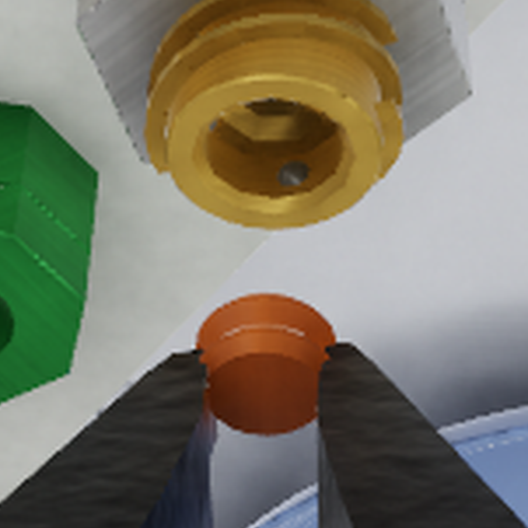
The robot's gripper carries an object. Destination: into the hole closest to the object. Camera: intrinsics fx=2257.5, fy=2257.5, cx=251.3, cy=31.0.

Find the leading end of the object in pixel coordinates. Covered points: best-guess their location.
(266, 334)
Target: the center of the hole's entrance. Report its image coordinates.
(273, 156)
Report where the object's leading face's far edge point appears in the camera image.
(265, 383)
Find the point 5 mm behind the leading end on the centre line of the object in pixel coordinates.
(265, 377)
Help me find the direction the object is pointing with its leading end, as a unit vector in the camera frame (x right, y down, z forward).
[0.03, -0.61, 0.79]
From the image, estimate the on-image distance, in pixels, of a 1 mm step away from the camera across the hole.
7.7
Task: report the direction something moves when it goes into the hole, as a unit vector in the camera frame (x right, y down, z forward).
[0.02, -0.67, 0.74]
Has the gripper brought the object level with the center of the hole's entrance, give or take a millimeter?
No
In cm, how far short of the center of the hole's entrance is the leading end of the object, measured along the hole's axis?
1.95 cm
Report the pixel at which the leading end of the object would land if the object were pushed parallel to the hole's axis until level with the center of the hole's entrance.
(270, 171)
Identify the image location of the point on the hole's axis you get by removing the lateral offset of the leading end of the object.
(269, 319)
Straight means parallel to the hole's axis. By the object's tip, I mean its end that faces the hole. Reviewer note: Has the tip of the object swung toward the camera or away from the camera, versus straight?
The tip has swung 4° away from the camera.
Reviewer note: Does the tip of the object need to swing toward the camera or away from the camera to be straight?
The tip needs to swing 4° toward the camera.
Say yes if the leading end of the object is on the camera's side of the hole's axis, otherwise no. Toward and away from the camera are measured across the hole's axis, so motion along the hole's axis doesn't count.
No
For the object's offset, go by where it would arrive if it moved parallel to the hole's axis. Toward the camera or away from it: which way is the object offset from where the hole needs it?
Away
